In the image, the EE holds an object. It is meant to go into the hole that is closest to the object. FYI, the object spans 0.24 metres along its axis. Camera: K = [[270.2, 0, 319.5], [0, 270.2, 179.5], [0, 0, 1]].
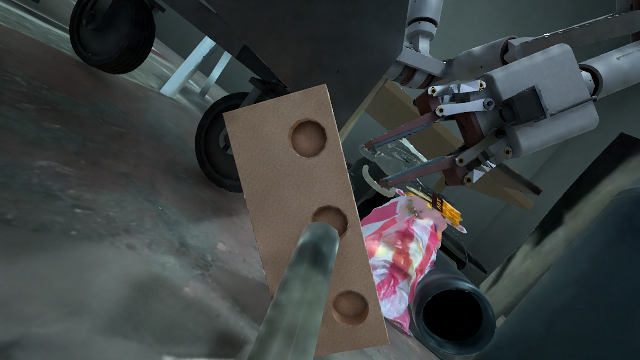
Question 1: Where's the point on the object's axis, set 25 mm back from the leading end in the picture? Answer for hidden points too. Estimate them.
(312, 259)

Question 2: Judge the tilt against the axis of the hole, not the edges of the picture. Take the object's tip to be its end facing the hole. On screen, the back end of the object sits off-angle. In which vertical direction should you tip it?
Up

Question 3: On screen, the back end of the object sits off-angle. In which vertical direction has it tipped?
Down

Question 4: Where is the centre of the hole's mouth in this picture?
(328, 224)

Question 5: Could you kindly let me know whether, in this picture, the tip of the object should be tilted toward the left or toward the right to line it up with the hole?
The tip should be tilted toward the left.

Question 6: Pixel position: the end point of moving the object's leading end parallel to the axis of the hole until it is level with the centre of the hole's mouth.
(325, 225)

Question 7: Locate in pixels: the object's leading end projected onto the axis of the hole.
(325, 234)

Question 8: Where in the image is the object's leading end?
(321, 235)

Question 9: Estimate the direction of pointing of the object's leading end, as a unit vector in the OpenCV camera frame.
[0.24, -0.46, 0.85]
